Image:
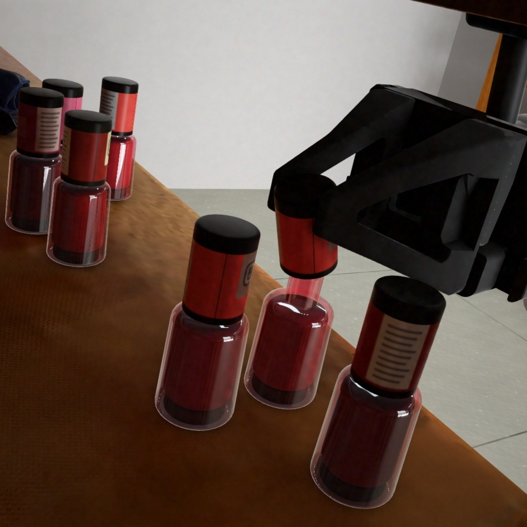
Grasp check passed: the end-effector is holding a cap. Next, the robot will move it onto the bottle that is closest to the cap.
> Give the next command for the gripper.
Tilt the cap's upper end 13° to the right and 16° further from the camera, pivoting on its bottom. Shift the cap 0.6 mm to the right. Then push it straight on.

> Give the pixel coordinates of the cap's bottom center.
(308, 261)

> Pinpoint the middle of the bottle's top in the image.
(307, 272)

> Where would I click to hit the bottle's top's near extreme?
(305, 279)

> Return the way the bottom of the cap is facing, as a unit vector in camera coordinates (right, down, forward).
[0.08, 0.79, 0.60]

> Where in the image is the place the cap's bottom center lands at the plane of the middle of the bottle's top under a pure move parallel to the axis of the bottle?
(306, 272)

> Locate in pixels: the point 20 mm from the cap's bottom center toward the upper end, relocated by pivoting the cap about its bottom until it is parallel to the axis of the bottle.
(320, 211)
